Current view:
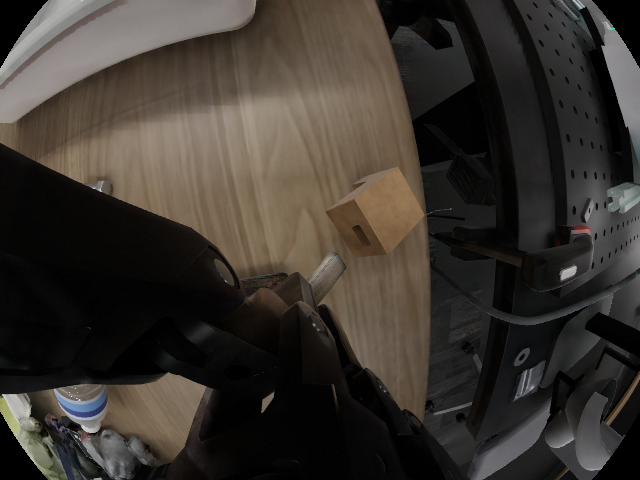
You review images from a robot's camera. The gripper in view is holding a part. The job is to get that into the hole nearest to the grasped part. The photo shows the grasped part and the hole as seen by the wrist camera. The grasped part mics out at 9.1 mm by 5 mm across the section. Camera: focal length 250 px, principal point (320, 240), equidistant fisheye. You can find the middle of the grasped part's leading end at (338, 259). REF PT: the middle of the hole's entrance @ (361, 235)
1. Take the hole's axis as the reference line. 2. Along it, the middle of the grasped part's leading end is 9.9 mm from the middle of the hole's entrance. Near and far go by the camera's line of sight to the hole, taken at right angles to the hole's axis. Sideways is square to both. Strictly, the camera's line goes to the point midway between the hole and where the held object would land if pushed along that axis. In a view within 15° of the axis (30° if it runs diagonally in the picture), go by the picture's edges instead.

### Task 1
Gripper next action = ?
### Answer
Swing the part's back end 9.3 degrees toward the top of the picture, pivoting on its leading end. Twist it 11.3 degrees counterclockwise, as seen from its back end. Shift the part 1.0 mm toward the top of the picture and 9.5 mm to the near side. Then push it straight in.
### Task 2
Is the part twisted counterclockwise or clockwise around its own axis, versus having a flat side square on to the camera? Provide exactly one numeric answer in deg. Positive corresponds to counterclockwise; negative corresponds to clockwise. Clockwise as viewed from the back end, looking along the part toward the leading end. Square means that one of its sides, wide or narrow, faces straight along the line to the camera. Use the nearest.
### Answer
-34.1
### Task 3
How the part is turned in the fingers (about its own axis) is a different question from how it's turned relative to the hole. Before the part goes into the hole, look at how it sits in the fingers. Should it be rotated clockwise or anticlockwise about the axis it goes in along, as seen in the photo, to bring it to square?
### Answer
It should be rotated anticlockwise.
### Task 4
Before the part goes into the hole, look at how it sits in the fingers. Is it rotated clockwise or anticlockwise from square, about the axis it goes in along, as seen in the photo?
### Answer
It's rotated clockwise from square.
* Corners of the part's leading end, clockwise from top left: (328, 251), (336, 251), (347, 267), (339, 266)
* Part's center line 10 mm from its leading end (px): (324, 277)
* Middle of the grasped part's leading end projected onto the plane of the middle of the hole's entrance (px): (353, 245)
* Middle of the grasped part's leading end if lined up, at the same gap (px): (344, 250)
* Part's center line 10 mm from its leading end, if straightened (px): (321, 274)
